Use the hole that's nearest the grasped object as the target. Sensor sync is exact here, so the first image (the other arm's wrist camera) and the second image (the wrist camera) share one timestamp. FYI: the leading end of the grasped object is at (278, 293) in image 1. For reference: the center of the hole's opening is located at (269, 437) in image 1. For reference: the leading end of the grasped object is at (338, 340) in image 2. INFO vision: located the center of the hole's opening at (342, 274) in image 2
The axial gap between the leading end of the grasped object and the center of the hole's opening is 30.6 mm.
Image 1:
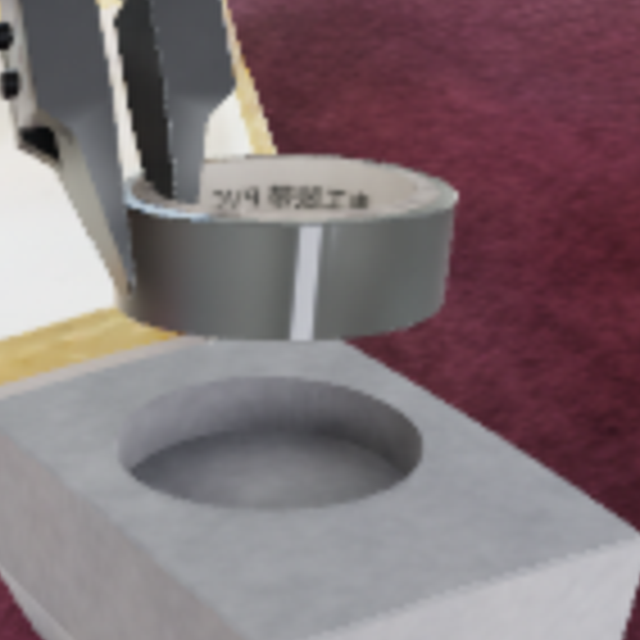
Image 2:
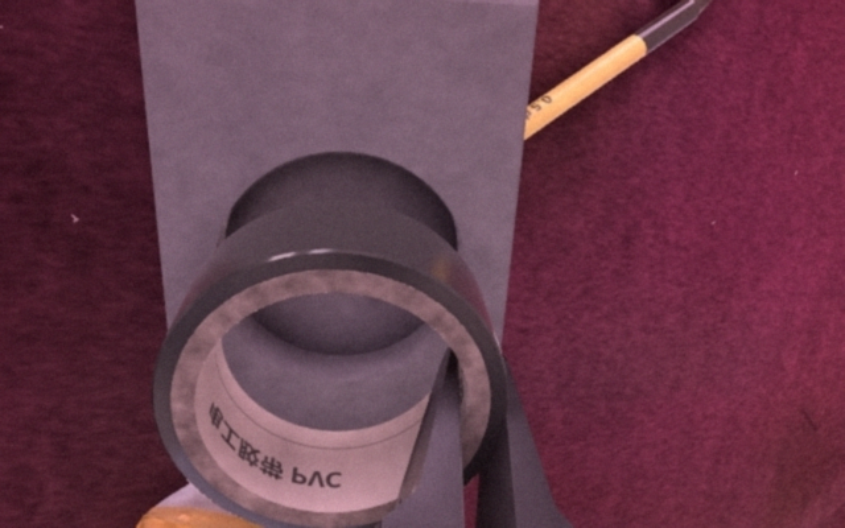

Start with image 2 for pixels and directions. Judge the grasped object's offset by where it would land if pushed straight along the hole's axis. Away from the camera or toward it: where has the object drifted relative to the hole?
Away from it
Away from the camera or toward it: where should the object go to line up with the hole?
Toward it
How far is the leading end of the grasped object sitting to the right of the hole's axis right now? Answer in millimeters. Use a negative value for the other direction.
-0.3
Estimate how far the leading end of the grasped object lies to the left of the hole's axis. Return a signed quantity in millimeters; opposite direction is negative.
0.3
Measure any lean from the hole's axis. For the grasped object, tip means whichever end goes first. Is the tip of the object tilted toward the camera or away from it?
toward
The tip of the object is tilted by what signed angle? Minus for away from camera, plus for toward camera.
+4°
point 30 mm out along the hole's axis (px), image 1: (279, 297)
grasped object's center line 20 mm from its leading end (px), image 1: (284, 191)
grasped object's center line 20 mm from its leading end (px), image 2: (334, 405)
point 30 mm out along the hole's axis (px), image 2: (340, 335)
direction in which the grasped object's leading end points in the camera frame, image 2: [-0.08, -0.43, 0.90]
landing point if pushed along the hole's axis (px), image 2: (341, 277)
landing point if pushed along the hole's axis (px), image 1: (268, 435)
